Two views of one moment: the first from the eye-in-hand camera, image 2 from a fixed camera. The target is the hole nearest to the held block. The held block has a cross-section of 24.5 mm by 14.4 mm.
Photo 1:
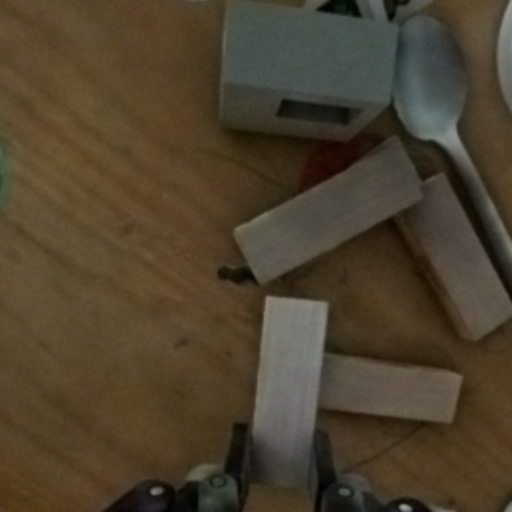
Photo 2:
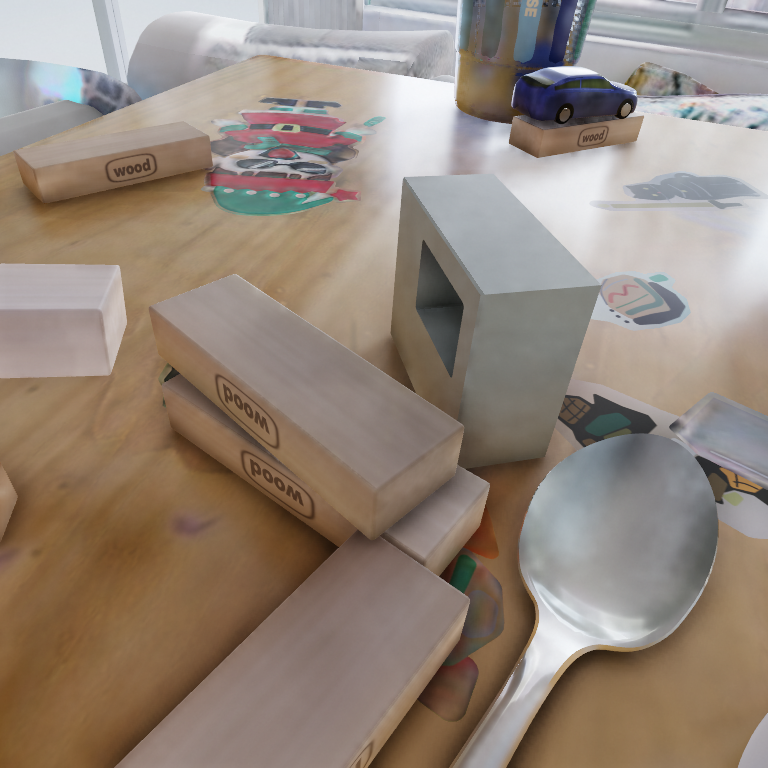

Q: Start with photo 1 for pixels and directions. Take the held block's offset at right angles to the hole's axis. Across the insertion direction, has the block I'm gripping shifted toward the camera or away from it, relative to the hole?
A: It has shifted toward the camera.
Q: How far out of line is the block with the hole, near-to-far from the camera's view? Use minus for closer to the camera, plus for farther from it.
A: -2.8 mm
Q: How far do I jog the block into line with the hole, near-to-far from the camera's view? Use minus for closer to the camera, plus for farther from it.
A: +2.8 mm
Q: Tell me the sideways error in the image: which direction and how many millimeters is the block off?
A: Left, 2.0 mm
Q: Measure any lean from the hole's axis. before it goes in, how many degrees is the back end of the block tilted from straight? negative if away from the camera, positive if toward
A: +4°
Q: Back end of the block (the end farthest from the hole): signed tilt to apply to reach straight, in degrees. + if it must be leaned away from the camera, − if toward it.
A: 4°
